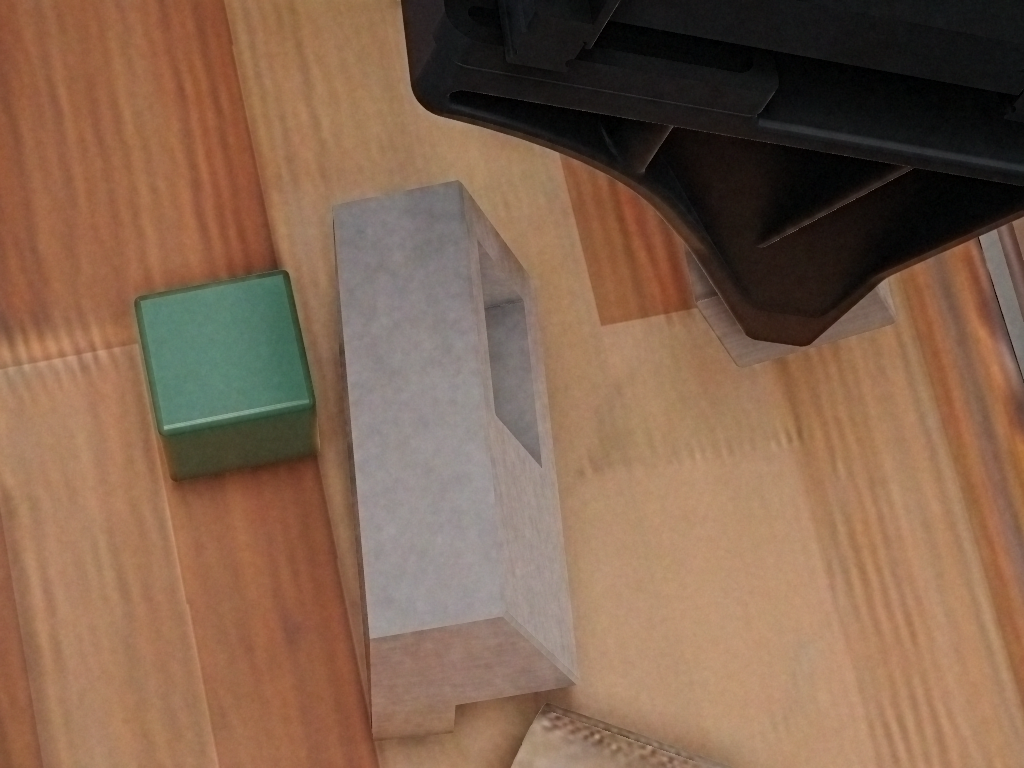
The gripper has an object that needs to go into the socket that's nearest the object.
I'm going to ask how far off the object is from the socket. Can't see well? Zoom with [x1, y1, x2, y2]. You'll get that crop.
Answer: [310, 80, 820, 590]
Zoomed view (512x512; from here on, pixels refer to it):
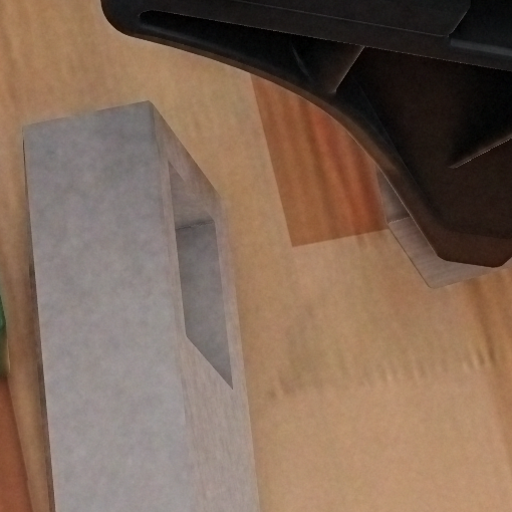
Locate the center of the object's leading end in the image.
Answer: [392, 183]
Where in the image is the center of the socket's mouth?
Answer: [200, 276]
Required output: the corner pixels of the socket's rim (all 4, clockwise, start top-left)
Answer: [167, 158], [214, 221], [233, 390], [185, 336]
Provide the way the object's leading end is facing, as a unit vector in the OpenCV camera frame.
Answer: [-0.93, 0.28, 0.23]
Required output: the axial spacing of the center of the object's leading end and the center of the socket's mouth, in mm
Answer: 36.0 mm
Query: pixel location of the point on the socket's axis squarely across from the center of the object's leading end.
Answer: [401, 239]
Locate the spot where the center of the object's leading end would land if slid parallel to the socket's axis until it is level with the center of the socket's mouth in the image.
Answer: [192, 221]
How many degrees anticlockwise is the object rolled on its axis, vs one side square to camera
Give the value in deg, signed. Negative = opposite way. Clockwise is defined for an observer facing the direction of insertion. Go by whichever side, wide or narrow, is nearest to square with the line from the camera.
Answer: -28
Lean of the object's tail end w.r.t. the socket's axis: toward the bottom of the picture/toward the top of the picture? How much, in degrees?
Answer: Up, 6°
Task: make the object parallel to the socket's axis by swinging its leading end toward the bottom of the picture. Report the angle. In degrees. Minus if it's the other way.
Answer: -6
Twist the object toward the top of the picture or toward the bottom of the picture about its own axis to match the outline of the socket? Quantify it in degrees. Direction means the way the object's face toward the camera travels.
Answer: Down, 5°
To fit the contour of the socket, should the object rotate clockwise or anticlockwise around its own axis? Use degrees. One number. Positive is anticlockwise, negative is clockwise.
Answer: +5
